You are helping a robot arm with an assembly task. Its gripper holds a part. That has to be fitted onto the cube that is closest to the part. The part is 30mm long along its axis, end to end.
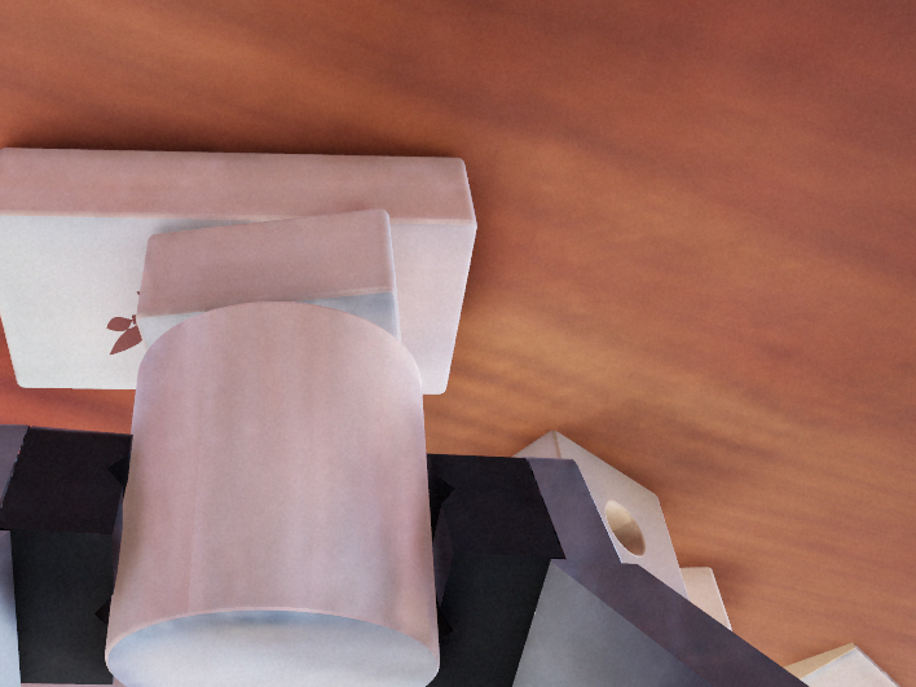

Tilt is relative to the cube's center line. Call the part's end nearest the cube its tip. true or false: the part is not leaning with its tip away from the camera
true
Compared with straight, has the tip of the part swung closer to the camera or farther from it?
closer
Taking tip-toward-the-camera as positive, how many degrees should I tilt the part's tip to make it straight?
-10.3 degrees
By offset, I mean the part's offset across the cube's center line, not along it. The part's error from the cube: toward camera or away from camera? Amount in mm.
Toward camera, 13.9 mm.
